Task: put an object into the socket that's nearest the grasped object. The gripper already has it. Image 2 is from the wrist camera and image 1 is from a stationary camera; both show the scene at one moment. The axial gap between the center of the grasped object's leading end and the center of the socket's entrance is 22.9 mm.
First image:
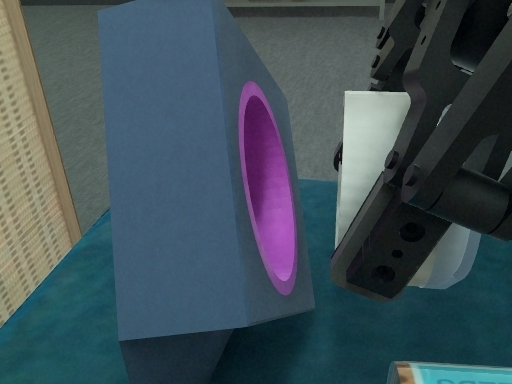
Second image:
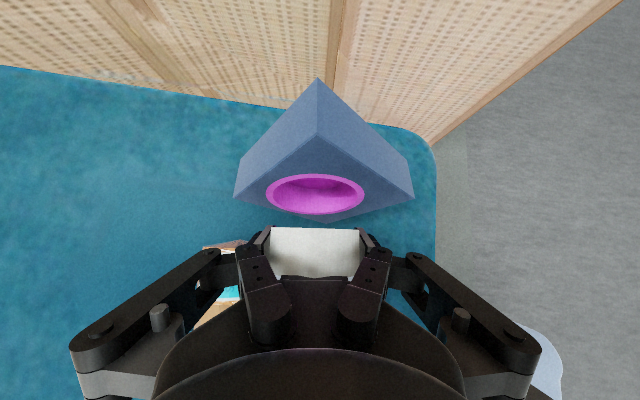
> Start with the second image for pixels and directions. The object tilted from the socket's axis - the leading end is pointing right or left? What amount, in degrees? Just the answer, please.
1° right
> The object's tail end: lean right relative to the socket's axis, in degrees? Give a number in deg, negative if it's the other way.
-1
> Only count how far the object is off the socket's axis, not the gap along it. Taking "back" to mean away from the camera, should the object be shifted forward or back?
forward
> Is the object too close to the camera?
No.
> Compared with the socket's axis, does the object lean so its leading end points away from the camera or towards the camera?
towards
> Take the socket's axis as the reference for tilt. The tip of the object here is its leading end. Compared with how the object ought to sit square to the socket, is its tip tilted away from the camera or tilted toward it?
Toward it
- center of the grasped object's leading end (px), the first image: [339, 185]
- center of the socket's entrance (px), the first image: [272, 187]
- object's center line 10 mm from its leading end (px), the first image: [368, 187]
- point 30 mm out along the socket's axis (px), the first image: [357, 172]
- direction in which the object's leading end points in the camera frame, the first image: [-0.99, -0.05, 0.13]
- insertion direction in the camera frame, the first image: [-0.96, 0.16, 0.24]
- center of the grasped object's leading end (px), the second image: [315, 228]
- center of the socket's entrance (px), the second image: [315, 198]
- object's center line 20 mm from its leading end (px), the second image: [314, 256]
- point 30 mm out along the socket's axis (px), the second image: [314, 236]
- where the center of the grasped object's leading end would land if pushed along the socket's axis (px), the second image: [315, 200]
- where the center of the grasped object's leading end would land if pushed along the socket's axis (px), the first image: [275, 196]
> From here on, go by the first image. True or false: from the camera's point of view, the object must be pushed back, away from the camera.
False
